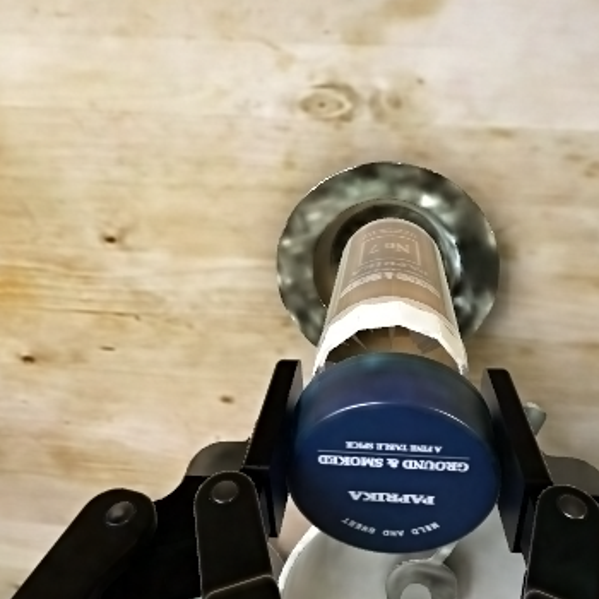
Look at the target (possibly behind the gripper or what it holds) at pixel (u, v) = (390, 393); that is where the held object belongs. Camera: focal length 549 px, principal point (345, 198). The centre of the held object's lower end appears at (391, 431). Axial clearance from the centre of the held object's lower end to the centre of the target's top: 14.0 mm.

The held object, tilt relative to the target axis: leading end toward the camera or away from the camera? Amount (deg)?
toward, 10 deg
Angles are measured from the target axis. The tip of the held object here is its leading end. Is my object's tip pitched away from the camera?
No.
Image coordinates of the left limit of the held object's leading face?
(292, 428)
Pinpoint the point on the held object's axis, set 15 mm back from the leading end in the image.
(391, 481)
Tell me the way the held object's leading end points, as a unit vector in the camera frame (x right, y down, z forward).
[0.07, -0.40, 0.91]
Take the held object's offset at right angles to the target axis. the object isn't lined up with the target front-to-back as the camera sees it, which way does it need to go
forward, toward the camera
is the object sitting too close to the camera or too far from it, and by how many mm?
too far from the camera, 1.8 mm
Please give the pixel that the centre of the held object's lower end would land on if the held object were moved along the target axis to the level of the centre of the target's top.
(390, 399)
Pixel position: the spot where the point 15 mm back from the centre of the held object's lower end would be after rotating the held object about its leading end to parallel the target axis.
(391, 472)
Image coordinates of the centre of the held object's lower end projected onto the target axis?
(390, 425)
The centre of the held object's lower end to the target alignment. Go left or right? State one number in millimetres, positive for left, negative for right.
0.1
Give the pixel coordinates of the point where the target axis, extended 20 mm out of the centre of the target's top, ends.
(390, 440)
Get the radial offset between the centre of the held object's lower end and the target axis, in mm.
1.8 mm
